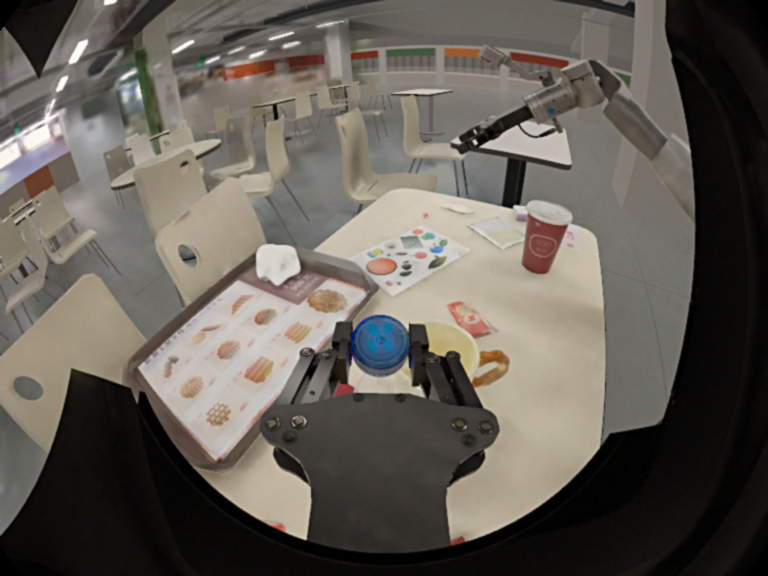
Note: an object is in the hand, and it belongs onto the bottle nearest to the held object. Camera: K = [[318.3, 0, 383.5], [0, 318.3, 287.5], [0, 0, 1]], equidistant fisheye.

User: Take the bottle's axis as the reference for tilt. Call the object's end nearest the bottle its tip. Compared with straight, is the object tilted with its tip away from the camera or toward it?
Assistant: It's tilted with its tip away from the camera.
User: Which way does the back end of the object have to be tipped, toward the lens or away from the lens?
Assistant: Away from the lens
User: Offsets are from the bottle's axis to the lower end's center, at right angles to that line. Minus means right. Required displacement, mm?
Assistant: -9.6 mm
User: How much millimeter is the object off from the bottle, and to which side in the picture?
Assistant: 9.6 mm to the left
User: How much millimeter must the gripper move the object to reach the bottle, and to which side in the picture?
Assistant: 9.6 mm to the right
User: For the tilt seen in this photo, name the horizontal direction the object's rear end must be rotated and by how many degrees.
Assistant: Left, 3.8°
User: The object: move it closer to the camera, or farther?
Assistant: Closer
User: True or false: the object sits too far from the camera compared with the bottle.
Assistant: True
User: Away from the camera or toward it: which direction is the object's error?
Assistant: Away from the camera.
